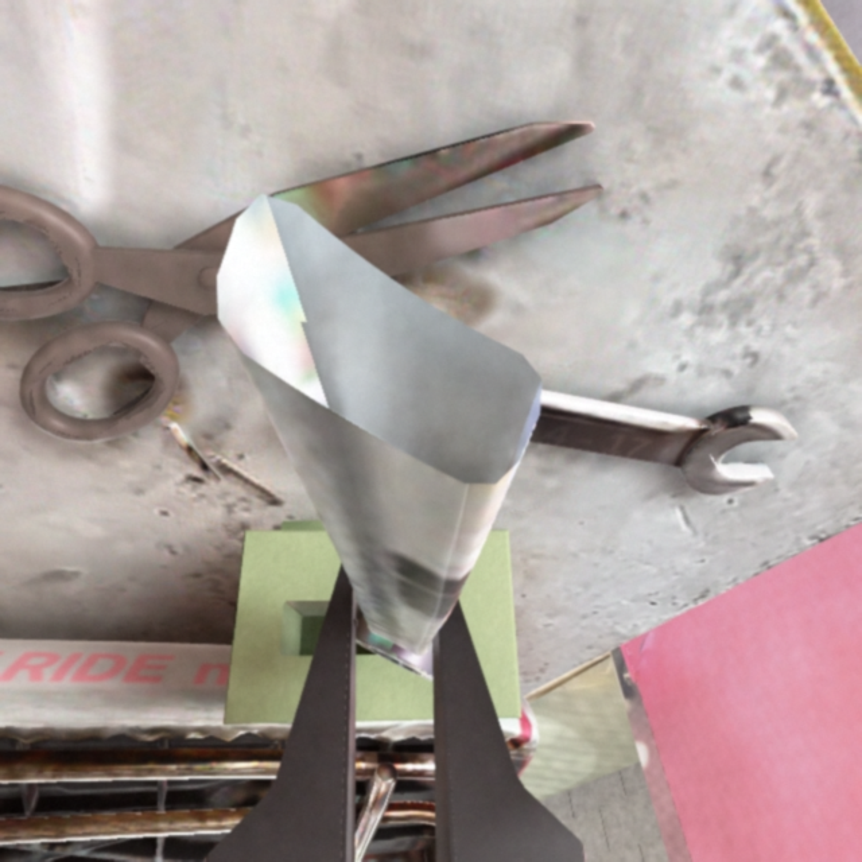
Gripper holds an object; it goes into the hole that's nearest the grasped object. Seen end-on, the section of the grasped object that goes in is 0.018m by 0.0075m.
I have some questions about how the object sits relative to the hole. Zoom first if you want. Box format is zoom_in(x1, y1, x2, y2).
zoom_in(110, 412, 560, 862)
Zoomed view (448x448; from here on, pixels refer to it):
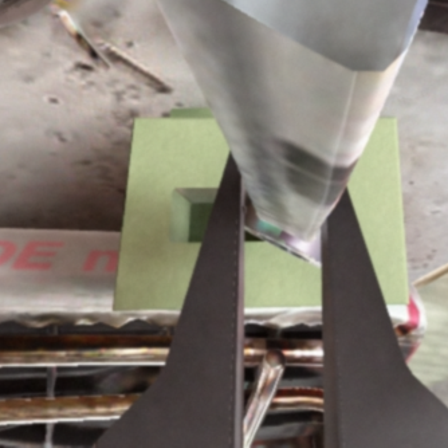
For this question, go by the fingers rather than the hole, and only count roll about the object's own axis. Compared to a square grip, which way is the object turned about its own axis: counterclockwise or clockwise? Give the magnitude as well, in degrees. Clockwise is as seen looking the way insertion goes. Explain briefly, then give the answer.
Across its leading end, its midline runs from [263, 215] to [312, 240]
Square in the fingers, that would run from [260, 228] to [315, 227]
So it's rolled about 27° clockwise
Answer: clockwise, 27 degrees
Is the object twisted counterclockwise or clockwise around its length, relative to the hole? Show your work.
Across its leading end, its midline runs from [263, 215] to [312, 240]
Matched to the hole, that would run from [260, 228] to [315, 227]
So it's rolled about 27° clockwise
Answer: clockwise
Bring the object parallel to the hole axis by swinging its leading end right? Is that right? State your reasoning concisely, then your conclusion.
Leading end at [287, 228]
50 mm back along its center line: [280, 183]
If it were straight, that would be at [295, 192]
The difference has a component of 15.4 px left
At about 9.74 px/mm, that's 15.4 / 9.74 = 1.6 mm
Its back end leans asin(1.6 / 50) = 2° that way, so its leading end points right
Answer: no
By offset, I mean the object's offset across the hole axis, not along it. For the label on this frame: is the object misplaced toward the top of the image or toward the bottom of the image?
Bottom
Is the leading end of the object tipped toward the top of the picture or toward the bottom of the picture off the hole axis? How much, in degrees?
down, 1 degree
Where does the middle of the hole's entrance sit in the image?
[222, 214]
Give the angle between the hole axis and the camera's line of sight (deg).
7 degrees
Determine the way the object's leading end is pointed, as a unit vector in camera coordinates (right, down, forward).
[-0.03, 0.42, 0.91]
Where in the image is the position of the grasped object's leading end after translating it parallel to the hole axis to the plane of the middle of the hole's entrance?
[286, 235]
